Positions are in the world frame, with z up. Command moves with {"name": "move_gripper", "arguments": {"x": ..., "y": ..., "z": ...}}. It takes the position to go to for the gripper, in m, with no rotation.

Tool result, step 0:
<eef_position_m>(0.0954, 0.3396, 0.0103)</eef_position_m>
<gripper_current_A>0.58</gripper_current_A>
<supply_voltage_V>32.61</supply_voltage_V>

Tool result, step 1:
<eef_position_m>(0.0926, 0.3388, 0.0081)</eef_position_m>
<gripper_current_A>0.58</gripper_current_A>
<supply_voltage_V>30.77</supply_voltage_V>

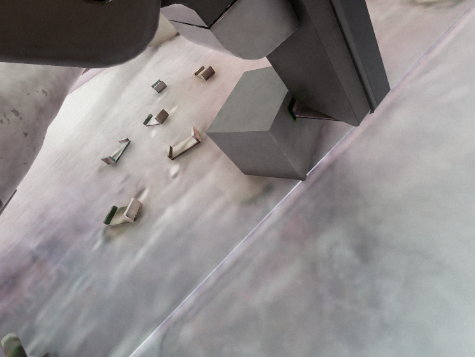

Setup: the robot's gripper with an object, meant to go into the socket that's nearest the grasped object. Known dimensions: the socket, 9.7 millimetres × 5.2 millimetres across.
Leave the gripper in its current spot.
{"name": "move_gripper", "arguments": {"x": 0.0926, "y": 0.3388, "z": 0.0081}}
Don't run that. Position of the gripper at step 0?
(0.0954, 0.3396, 0.0103)
